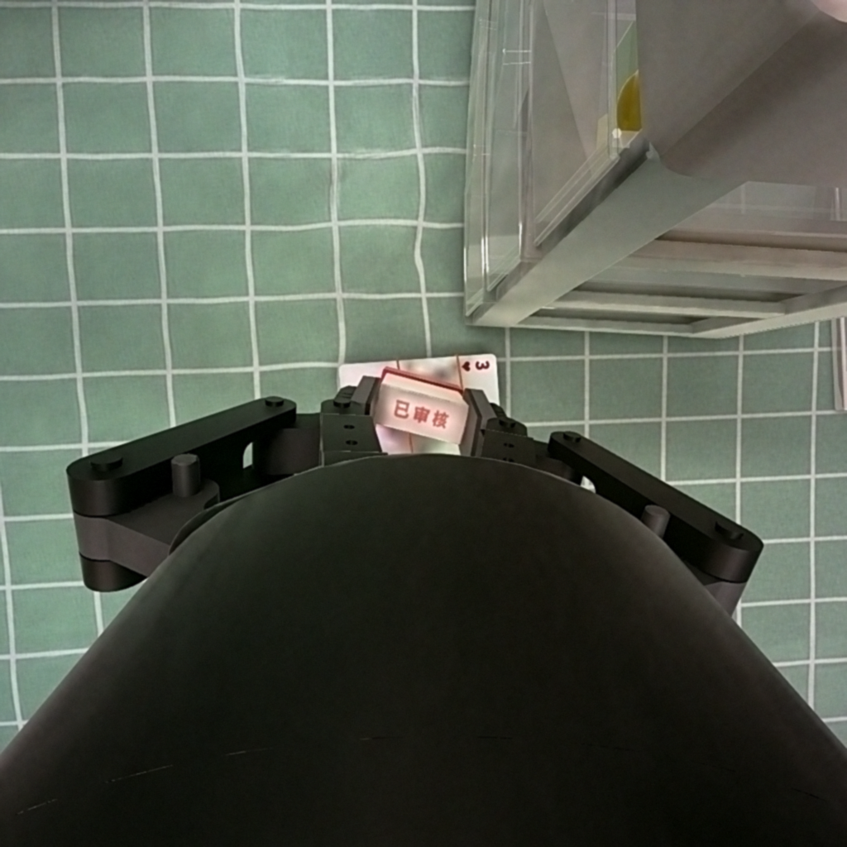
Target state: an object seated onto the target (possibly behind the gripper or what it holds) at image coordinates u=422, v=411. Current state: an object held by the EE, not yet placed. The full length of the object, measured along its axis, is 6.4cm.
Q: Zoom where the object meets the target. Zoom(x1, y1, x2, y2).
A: zoom(260, 280, 590, 610)
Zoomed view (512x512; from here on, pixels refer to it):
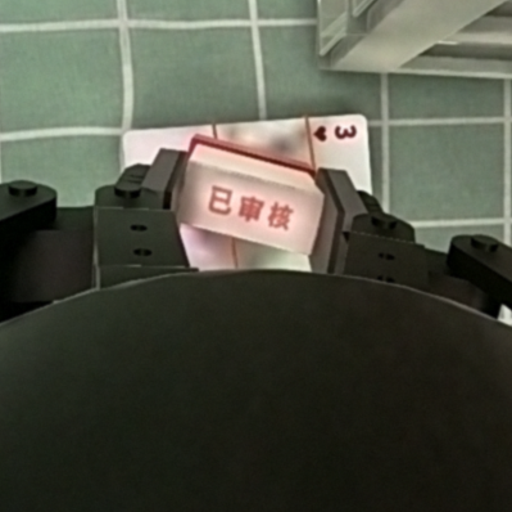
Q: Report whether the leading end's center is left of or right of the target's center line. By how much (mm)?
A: Left, 3 mm
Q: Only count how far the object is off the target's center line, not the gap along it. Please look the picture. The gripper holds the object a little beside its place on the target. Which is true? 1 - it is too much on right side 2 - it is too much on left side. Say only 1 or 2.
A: 2
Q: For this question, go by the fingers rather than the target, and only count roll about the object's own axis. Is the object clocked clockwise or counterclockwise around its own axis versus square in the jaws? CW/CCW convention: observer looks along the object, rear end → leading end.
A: Clockwise
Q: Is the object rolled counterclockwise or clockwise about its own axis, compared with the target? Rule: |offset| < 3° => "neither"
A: Clockwise
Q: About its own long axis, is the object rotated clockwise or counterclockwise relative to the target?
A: Clockwise
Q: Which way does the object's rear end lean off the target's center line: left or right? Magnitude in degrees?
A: Left, 1°
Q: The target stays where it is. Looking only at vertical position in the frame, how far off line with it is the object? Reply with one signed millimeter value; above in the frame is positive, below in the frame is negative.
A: +10 mm
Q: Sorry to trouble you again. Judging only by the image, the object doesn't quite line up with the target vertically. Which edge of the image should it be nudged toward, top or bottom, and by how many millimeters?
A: Bottom, 10 mm
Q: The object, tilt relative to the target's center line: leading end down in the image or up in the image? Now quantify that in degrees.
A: Up, 7°
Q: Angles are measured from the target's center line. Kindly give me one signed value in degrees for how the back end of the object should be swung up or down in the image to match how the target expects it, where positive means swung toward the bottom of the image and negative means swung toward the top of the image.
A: -7°
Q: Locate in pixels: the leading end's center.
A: (245, 174)
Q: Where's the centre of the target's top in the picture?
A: (251, 203)
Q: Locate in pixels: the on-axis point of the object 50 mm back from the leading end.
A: (249, 199)
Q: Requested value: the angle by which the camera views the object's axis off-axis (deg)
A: 7°
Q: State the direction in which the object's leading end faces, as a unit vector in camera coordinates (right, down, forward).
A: [-0.03, -0.19, 0.98]
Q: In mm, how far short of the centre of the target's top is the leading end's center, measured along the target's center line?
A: Unclear from nearly end-on: about 11 to 36 mm. A look from the side would settle it.
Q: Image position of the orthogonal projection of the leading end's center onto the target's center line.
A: (254, 205)
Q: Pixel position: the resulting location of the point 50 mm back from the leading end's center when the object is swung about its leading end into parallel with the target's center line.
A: (253, 173)
